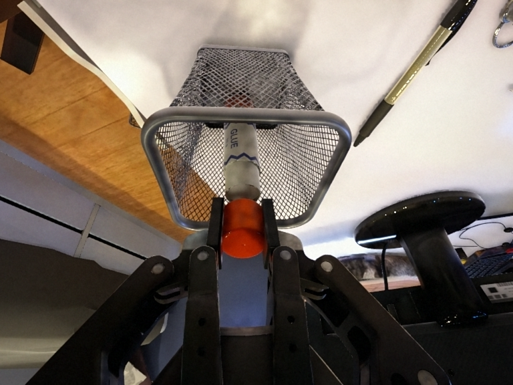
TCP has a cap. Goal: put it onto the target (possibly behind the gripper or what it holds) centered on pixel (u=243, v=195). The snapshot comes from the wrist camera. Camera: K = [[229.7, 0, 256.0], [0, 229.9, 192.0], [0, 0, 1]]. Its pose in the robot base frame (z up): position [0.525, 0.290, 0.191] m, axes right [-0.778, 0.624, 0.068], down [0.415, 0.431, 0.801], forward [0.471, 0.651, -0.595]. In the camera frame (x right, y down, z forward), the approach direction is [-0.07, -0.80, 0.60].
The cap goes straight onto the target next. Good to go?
No. Swing the cap's back end 15° farther from the camera, pivoting on its leading end. Move the cap 1 mm right and 5 mm closer to the camera. Then slide it straight on.

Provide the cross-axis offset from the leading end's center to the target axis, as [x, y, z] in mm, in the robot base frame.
[-3.8, -3.6, 0.0]

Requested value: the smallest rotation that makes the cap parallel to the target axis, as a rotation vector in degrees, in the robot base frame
[-12, 9, 0]

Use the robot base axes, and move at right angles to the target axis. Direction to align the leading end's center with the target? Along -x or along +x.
-x
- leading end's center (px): (242,214)
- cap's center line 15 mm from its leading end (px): (243,232)
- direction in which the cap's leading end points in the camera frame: [-0.06, -0.62, 0.78]
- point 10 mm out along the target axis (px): (243,207)
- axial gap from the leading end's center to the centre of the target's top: 12 mm
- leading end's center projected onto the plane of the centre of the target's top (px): (242,199)
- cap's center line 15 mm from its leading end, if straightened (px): (243,235)
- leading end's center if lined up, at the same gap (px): (243,210)
